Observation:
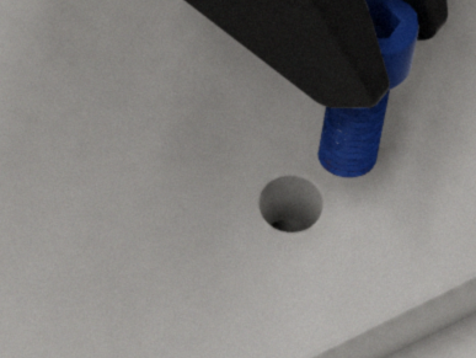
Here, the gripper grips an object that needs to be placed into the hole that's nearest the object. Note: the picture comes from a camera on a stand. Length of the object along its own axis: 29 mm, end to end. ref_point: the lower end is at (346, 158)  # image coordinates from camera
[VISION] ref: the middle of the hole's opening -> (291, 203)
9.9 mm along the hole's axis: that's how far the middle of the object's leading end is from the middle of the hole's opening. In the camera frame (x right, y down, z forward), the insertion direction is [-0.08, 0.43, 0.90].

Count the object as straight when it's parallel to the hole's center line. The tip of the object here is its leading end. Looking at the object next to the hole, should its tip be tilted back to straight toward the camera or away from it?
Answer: Its tip should be tilted back away from the camera.
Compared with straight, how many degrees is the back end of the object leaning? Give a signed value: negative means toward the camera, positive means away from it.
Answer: +15°
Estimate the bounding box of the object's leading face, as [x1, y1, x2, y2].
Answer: [318, 136, 375, 180]
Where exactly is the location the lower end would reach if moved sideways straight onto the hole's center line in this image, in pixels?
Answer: (293, 171)
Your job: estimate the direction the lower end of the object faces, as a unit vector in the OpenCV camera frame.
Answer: [-0.16, 0.64, 0.75]
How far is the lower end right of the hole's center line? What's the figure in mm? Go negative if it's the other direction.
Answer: 7
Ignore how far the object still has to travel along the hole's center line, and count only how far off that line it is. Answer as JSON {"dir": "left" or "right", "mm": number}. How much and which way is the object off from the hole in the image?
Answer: {"dir": "right", "mm": 7}
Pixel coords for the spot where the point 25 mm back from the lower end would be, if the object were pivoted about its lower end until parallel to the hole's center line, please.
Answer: (354, 74)
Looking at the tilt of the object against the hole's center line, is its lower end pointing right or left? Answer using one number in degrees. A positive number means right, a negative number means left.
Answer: -4
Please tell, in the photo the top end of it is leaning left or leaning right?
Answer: right
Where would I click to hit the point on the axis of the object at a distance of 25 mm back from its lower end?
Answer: (369, 37)
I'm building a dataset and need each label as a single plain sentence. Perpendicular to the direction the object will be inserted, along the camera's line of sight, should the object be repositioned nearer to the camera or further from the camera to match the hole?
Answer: It should be repositioned nearer to the camera.
